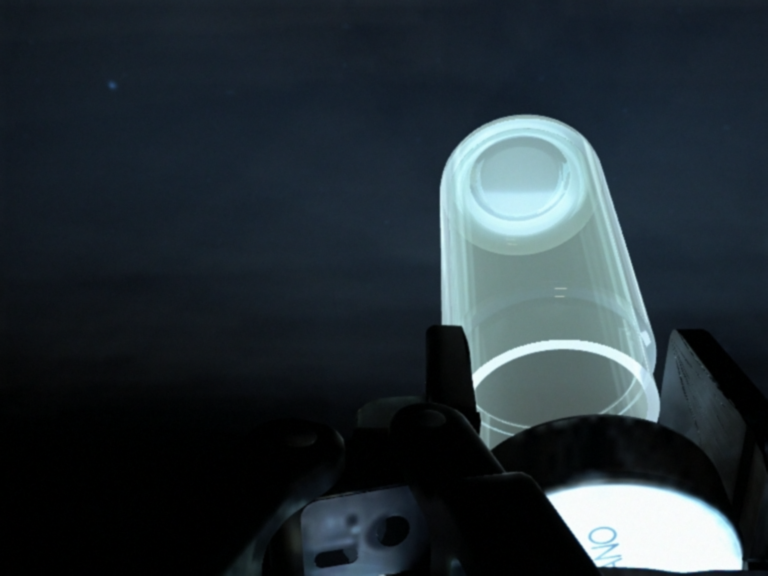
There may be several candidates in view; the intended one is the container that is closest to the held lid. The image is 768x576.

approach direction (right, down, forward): [0.05, -0.61, 0.79]
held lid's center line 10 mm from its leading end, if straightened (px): [595, 559]
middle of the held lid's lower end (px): [586, 508]
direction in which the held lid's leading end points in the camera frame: [0.03, -0.57, 0.82]
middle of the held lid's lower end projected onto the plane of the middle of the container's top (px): [571, 414]

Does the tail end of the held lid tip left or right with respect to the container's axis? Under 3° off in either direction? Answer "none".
none

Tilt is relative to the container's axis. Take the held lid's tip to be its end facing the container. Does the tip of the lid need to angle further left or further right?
Further right

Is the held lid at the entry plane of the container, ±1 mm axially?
no
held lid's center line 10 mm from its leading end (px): [596, 557]
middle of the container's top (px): [555, 416]

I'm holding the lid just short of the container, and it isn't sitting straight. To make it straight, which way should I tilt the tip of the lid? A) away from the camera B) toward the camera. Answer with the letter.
B

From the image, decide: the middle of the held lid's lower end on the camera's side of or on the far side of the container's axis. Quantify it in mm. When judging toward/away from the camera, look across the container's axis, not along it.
0.0 mm
